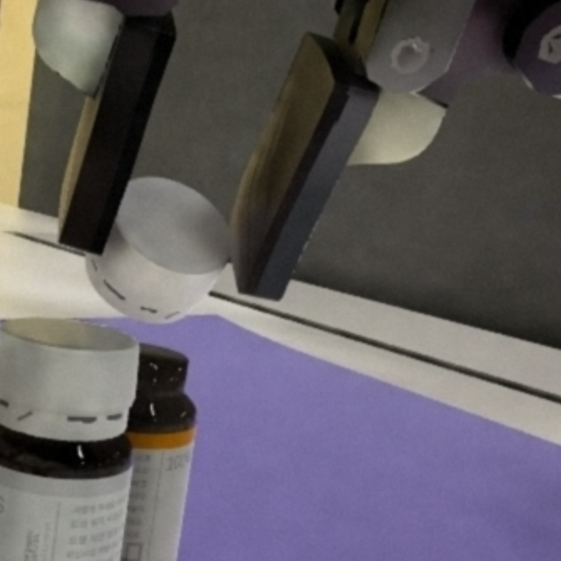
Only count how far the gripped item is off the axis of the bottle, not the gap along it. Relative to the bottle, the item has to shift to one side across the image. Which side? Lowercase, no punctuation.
right
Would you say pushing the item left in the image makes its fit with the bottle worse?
Yes
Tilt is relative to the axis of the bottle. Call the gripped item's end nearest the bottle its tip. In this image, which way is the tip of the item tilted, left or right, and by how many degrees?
Left, 17.3 degrees
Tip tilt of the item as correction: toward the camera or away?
As correction, the tip should be tilted 37.8° toward the camera.
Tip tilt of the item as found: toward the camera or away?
As found, the tip is tilted 37.8° away from the camera.
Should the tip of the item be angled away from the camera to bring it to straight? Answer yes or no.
no
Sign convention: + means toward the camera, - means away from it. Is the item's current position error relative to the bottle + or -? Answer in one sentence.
The error is +.
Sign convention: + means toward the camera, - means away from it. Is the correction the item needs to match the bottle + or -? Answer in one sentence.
The correction is -.
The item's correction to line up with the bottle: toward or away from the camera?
Away
